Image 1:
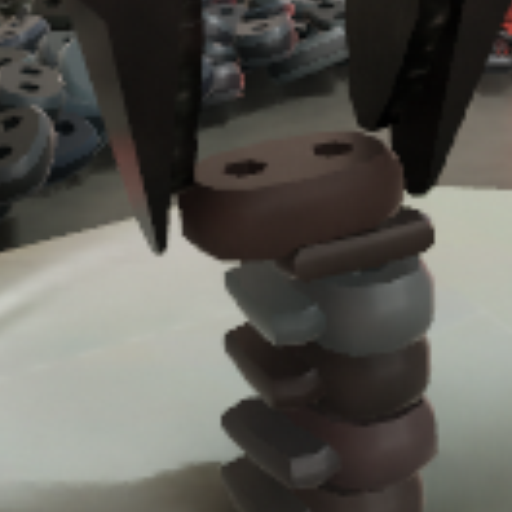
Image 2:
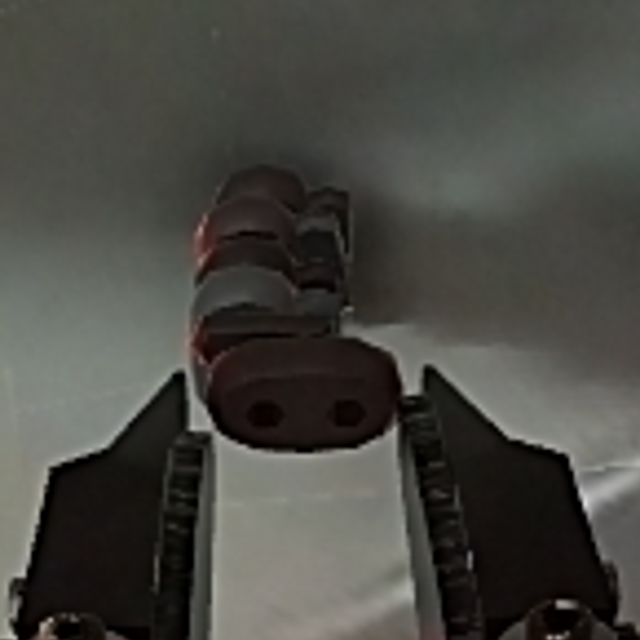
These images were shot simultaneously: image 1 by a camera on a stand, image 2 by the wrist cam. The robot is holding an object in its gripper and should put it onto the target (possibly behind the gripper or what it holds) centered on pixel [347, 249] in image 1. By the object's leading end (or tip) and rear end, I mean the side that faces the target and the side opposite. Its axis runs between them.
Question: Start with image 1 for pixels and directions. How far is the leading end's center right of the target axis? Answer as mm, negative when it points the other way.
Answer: -5

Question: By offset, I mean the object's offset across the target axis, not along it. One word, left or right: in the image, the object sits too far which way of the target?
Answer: left

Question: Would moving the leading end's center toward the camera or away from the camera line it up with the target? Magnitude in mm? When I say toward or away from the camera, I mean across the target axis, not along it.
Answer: 5 mm away

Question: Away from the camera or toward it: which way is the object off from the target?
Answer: toward
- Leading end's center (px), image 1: (294, 228)
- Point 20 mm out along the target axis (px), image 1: (335, 58)
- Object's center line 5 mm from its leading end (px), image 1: (290, 180)
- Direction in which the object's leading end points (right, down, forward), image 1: [0.07, 0.96, 0.28]
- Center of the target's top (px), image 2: (246, 365)
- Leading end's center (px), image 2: (303, 373)
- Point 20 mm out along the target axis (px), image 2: (245, 483)
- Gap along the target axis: 5 mm
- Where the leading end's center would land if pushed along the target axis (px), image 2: (302, 347)
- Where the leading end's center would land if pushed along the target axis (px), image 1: (297, 273)
